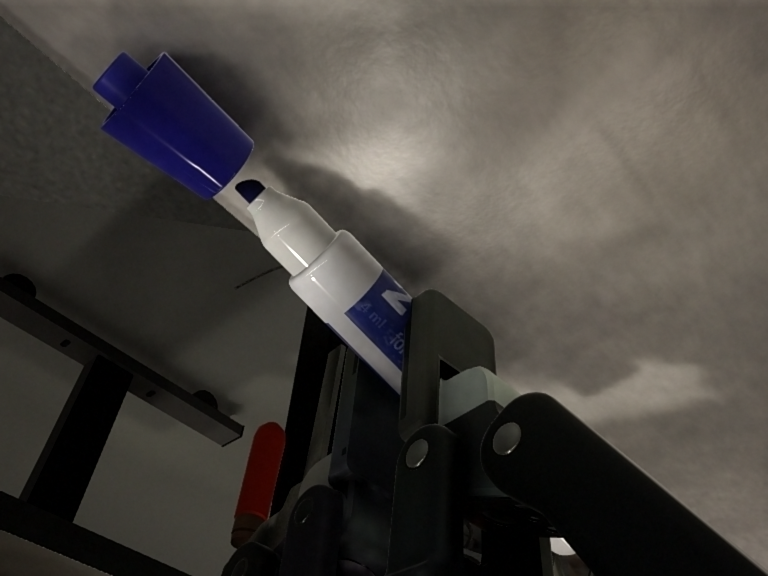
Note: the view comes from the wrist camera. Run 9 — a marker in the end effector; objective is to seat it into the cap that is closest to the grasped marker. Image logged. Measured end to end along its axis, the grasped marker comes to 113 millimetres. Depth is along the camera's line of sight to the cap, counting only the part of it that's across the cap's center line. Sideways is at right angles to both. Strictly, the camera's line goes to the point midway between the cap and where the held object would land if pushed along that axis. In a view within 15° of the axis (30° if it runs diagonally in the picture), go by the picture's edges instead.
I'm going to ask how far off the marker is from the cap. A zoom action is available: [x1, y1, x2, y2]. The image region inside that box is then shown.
[170, 120, 350, 300]
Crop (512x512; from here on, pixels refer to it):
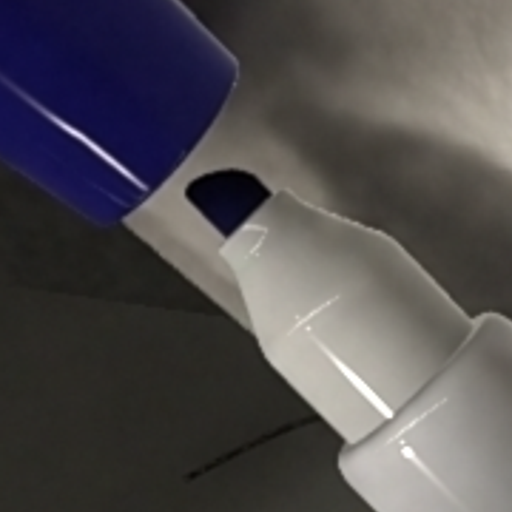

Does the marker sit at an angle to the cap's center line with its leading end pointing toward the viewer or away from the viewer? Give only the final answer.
Away

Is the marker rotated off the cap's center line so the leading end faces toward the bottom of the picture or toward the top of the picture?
Up
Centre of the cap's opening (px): (167, 142)
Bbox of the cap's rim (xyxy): [105, 70, 230, 216]
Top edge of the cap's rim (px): (228, 70)
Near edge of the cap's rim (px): (184, 156)
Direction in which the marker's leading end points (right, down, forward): [-0.68, -0.71, -0.21]
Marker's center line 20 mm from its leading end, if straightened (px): (396, 342)
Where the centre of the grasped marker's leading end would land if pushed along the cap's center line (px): (161, 148)
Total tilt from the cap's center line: 18 deg
